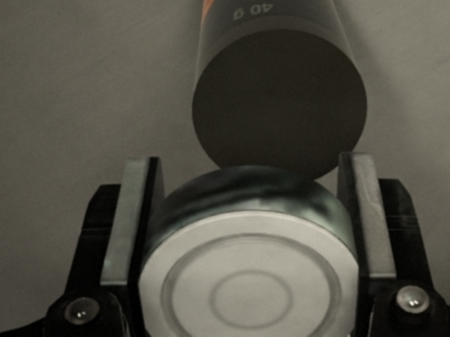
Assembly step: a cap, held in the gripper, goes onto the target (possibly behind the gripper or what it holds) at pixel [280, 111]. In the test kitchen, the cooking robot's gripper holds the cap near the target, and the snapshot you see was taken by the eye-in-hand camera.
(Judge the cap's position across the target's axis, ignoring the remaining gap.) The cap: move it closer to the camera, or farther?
Closer

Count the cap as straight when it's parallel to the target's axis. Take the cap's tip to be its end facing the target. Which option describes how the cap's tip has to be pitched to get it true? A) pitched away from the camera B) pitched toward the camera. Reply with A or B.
A

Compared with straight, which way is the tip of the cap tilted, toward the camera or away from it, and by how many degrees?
Toward the camera, 8.2°

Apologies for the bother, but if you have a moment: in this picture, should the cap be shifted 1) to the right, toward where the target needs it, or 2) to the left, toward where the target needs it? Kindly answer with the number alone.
1
